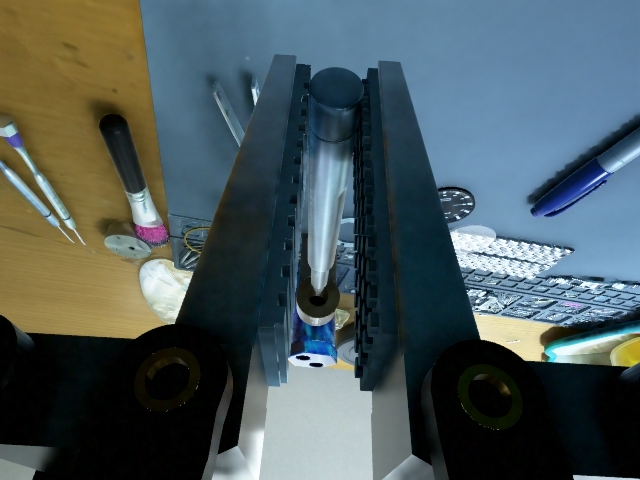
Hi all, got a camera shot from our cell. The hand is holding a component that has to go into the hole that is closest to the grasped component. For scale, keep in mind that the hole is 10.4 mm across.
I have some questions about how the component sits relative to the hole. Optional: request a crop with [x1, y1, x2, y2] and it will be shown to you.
[270, 240, 370, 340]
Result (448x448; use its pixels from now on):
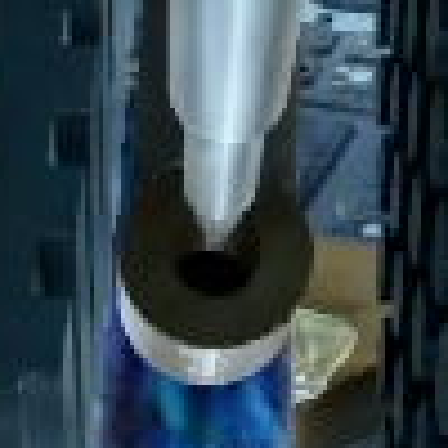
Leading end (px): (215, 234)
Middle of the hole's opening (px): (216, 250)
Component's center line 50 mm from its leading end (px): (229, 73)
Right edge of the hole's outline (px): (261, 251)
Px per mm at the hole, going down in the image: 8.6

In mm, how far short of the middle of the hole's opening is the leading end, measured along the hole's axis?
Unclear from nearly end-on: roughly 0 to 10 mm. A look from the side would help.
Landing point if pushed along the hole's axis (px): (215, 237)

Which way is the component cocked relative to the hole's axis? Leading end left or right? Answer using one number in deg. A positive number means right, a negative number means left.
+1

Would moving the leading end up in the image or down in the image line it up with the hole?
Down

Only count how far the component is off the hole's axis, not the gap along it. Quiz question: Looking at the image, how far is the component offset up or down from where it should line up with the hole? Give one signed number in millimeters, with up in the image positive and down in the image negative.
+1.5 mm

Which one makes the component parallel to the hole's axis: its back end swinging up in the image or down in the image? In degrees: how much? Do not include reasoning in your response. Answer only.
Down, 4 deg
